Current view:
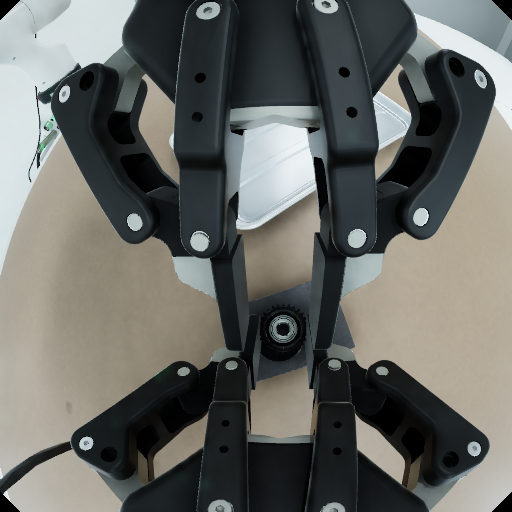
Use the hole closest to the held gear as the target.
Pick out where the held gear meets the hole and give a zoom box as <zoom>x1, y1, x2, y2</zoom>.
<zoom>230, 270, 340, 380</zoom>
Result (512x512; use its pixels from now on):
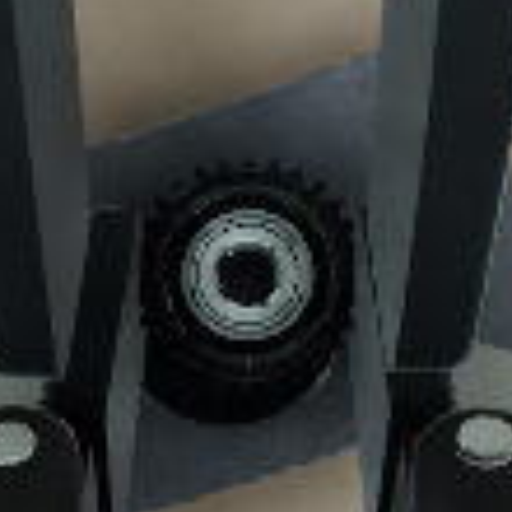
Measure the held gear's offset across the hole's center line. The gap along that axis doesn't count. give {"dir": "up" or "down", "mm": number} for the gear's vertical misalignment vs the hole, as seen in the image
{"dir": "up", "mm": 5.0}
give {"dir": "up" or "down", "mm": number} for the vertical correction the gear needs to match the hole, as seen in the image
{"dir": "down", "mm": 5.0}
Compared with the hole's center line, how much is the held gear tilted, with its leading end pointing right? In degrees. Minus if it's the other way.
1
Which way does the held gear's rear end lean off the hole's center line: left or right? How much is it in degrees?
Left, 1°
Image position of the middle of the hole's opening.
(227, 316)
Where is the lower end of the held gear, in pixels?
(247, 277)
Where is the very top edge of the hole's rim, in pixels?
(225, 201)
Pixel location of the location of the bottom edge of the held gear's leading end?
(248, 388)
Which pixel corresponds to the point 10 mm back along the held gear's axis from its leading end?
(247, 275)
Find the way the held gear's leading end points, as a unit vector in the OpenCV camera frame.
[0.11, 0.33, 0.94]
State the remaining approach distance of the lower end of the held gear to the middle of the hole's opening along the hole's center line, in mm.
Can't tell exactly when looking along the axis: roughly 0 to 8 mm. A side view would help.
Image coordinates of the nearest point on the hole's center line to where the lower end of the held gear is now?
(227, 316)
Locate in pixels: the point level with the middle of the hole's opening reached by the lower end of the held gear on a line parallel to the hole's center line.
(247, 278)
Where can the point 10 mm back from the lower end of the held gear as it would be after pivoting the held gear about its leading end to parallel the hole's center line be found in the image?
(249, 275)
